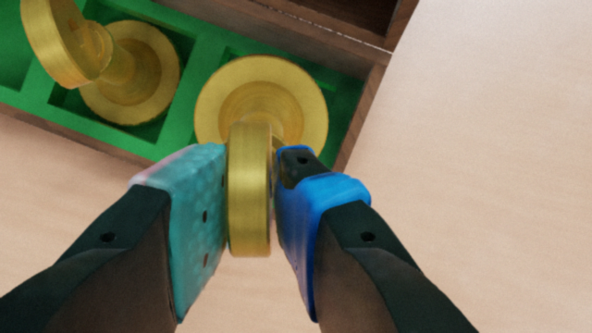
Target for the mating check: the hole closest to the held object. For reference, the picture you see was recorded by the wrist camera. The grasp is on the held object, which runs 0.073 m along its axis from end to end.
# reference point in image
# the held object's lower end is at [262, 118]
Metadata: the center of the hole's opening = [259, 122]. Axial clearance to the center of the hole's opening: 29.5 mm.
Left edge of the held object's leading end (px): [196, 120]
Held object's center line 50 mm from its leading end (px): [253, 174]
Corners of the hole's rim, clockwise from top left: [225, 44], [337, 87], [294, 200], [182, 156]
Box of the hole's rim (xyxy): [182, 44, 337, 200]
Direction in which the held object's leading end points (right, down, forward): [-0.02, -0.33, 0.95]
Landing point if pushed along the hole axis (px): [270, 127]
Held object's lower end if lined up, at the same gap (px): [250, 113]
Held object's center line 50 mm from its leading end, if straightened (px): [239, 95]

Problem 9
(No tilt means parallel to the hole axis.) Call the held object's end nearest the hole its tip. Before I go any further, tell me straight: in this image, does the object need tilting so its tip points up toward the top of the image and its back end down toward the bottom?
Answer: No

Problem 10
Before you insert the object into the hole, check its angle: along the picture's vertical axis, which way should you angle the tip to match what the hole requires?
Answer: Down

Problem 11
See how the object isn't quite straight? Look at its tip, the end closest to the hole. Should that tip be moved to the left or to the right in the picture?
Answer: Right

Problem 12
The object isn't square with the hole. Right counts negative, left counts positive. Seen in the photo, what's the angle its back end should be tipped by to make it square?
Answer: 3°

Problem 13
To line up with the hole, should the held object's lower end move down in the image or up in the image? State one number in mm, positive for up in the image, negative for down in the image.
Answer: 1.8
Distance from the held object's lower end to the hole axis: 4.1 mm
